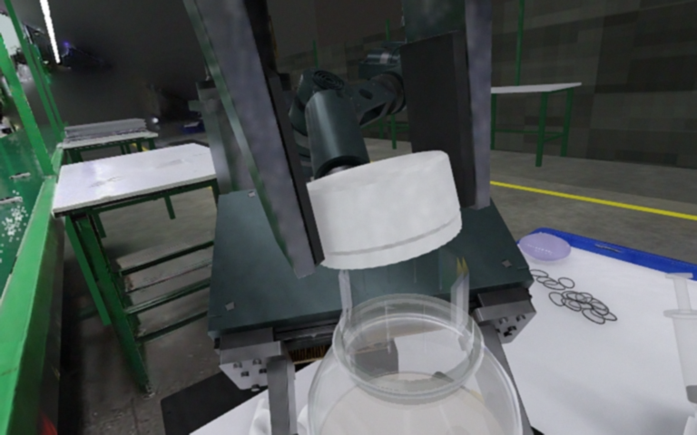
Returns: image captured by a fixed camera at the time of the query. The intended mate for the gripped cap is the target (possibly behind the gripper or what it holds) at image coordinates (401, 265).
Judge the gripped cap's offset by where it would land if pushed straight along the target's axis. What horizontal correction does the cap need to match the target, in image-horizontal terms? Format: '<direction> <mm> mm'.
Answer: right 3 mm
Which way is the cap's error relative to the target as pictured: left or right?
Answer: Left
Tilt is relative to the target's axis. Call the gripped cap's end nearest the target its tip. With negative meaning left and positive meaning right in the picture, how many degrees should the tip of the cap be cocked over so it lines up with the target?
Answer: -10°
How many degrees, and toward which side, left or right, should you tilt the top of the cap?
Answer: 10 degrees, right
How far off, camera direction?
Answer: 3 mm too far from the camera.
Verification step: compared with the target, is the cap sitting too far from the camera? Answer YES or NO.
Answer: YES
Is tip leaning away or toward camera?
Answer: toward
